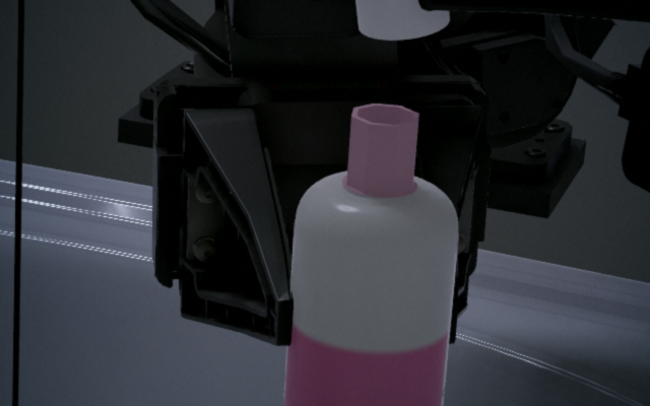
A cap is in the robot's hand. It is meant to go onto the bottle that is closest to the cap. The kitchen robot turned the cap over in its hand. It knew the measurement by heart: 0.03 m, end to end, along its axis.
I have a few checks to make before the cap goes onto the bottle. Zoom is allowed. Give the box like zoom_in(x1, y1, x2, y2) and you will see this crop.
zoom_in(310, 0, 490, 180)
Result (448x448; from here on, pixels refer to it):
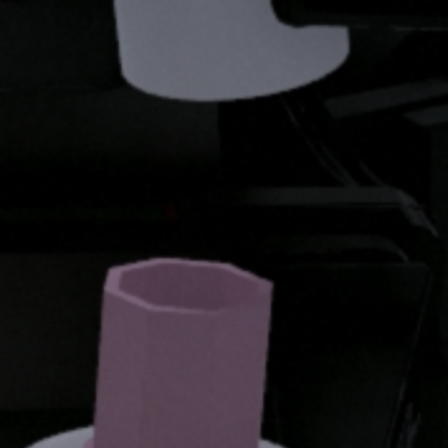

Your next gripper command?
Swing the cap's rear end 10 deg to the right and 5 deg further from the camera, pivoting on its bottom. Move the cap 2.7 mm to the left and 2.7 mm nearer to the camera. Then slide it straight on.

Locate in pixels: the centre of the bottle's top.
[189, 286]

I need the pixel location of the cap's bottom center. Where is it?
[235, 58]

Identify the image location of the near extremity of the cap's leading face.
[233, 99]

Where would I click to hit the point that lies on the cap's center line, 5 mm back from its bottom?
[230, 12]

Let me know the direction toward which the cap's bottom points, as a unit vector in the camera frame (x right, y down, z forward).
[0.11, 0.90, 0.42]

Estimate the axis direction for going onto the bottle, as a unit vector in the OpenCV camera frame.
[-0.07, 0.93, 0.36]

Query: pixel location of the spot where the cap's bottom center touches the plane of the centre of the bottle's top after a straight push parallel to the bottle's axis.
[216, 279]
